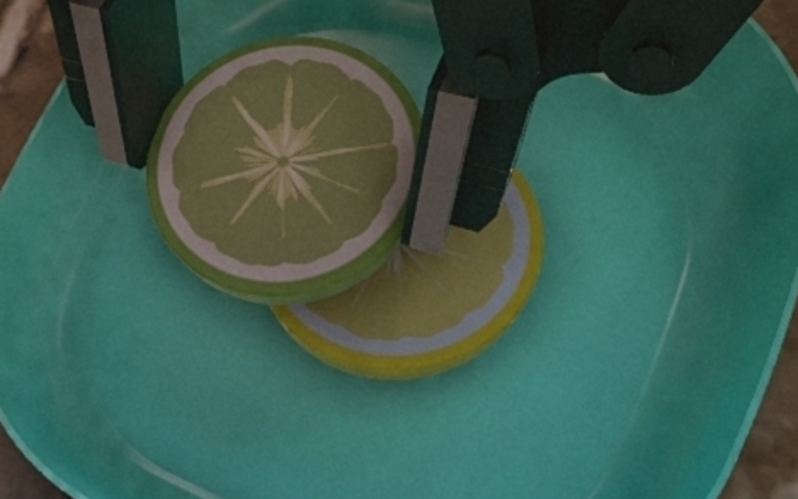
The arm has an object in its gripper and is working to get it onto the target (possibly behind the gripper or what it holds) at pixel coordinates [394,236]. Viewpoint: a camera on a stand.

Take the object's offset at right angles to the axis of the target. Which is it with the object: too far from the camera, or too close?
Too far from the camera, 11.0 mm.

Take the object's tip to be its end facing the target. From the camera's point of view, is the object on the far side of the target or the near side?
The far side

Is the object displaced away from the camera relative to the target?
Yes

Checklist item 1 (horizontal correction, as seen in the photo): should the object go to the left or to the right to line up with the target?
Right

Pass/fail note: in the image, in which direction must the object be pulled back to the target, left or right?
Right

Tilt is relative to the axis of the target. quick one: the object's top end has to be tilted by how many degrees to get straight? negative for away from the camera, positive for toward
-5.9°
